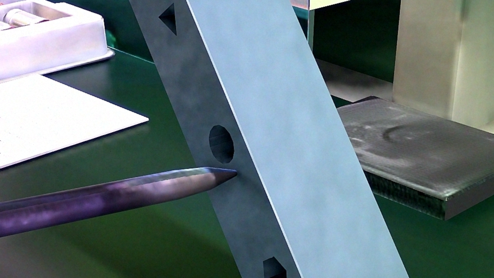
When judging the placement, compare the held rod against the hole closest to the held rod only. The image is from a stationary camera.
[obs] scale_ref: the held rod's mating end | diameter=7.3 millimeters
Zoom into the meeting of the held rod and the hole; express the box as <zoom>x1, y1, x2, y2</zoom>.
<zoom>150, 80, 320, 250</zoom>
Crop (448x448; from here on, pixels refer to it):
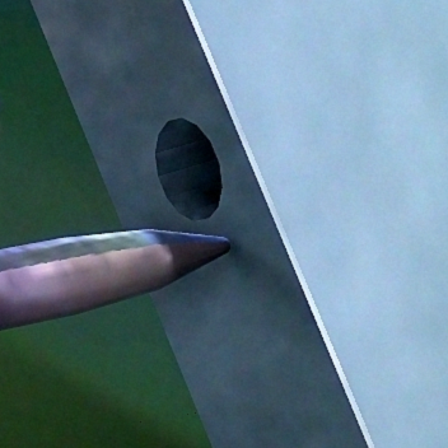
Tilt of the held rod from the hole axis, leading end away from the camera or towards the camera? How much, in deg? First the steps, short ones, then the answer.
If it were straight, the held rod would be seen about 54° from end-on
It's seen about 45° from end-on
Its tail end leans 54 - 45 = 9° towards the camera, so its leading end points away from the camera
Answer: away, 9 degrees
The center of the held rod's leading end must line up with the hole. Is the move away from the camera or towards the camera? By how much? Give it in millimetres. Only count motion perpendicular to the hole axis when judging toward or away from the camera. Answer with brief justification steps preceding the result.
Leading end at [224, 245], hole at [188, 169]
Gap along the axis ≈ 0.5 mm
Pushed straight in, it lands at [227, 244]
Its miss has a component of 15.8 px towards the camera
Scale that way ≈ 5.03 px/mm
Offset = 15.8 / 5.03 = 3.1 mm
Answer: away, 3.1 mm
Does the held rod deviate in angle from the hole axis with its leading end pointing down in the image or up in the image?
down
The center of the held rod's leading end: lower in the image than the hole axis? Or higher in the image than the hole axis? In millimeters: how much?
lower, 9.6 mm
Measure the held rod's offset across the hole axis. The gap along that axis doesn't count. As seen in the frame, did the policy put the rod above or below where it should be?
Below
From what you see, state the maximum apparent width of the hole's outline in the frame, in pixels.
106 px
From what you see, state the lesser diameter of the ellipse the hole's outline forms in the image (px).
61 px
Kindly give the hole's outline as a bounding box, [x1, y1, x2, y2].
[155, 118, 221, 220]
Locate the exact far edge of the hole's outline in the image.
[159, 179]
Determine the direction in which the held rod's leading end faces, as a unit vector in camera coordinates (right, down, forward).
[0.69, -0.12, 0.71]
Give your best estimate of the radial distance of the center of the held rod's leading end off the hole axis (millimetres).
10.1 mm
